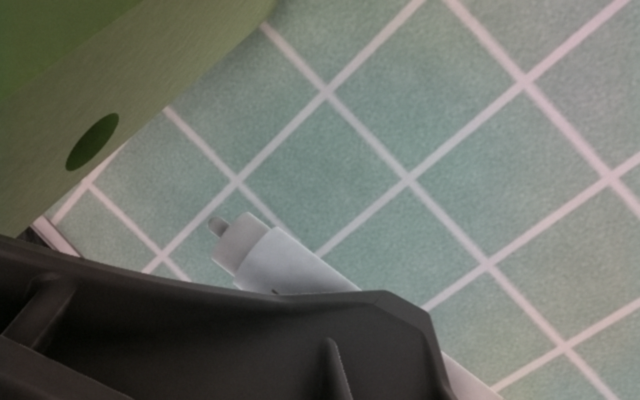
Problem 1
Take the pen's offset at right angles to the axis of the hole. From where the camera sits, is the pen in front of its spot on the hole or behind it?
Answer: in front
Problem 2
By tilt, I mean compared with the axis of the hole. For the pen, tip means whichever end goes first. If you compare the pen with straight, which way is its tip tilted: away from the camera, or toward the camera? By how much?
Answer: Away from the camera, 11 degrees
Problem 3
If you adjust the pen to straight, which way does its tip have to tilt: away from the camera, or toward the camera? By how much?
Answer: Toward the camera, 11 degrees
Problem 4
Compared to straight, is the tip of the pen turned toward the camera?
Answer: No
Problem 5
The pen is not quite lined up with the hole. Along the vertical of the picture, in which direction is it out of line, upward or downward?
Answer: Upward
